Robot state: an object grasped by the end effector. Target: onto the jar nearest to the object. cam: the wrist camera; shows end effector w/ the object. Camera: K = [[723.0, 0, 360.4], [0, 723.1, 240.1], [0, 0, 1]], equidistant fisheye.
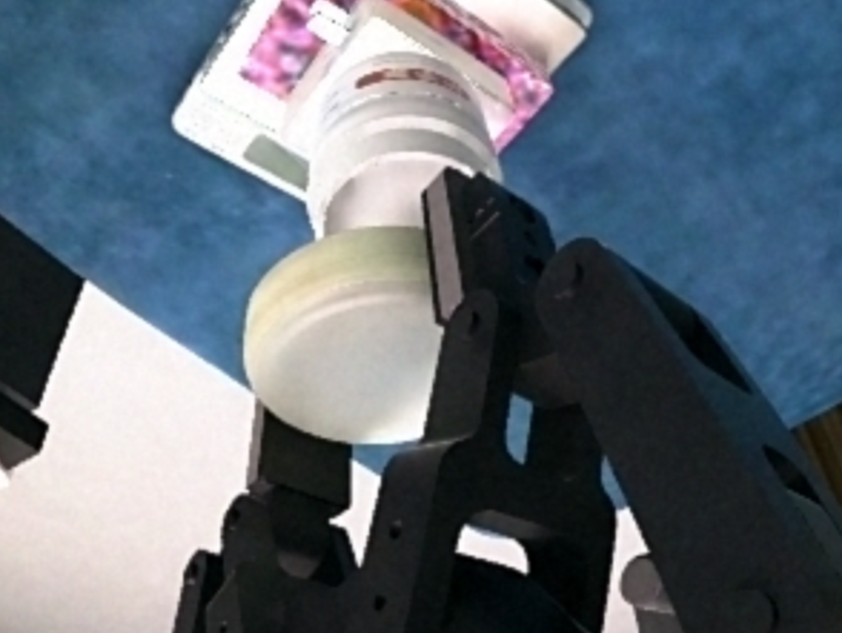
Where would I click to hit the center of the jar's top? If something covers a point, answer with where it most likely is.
(408, 230)
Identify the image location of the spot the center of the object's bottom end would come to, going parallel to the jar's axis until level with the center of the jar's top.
(378, 233)
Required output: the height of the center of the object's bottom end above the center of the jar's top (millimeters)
29.6 mm
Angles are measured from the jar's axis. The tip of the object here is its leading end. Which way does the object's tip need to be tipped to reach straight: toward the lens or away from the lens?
Away from the lens, by 3°.
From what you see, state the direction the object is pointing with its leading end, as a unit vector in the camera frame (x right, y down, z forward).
[-0.06, -0.68, 0.74]
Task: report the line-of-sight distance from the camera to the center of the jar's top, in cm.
17.0 cm
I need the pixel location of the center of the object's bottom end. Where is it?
(380, 324)
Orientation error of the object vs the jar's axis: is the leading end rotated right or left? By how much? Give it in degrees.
Left, 3°
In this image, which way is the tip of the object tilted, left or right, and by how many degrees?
Left, 3 degrees
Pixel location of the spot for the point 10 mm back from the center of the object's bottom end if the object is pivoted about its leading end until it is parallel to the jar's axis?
(381, 362)
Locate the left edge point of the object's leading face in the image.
(248, 336)
